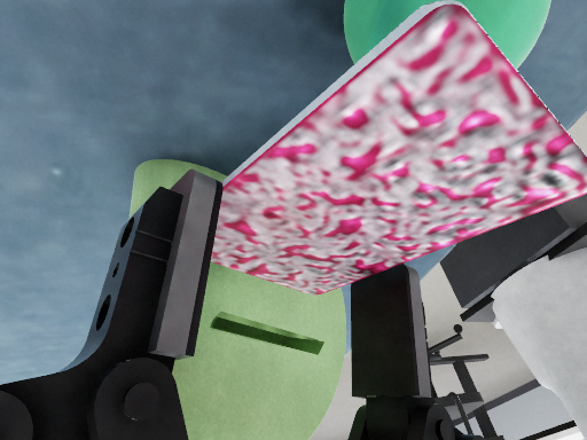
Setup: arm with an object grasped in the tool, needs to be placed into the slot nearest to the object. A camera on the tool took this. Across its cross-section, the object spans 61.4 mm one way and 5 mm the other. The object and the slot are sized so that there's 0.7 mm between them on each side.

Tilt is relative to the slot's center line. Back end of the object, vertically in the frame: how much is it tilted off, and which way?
16°, up

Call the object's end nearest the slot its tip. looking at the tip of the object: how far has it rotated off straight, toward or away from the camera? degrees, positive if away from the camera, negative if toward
+6°

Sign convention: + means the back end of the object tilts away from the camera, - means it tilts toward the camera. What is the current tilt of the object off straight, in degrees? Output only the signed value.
-6

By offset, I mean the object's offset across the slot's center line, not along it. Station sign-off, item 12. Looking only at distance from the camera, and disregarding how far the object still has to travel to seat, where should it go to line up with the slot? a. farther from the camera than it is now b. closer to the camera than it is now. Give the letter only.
a

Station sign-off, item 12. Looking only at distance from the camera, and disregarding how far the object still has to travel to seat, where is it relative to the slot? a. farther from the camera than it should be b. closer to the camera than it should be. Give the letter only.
b

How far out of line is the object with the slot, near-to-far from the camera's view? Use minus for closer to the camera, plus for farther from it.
-33.4 mm

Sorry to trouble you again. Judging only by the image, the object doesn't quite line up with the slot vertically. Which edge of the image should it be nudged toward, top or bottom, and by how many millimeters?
Bottom, 22.5 mm
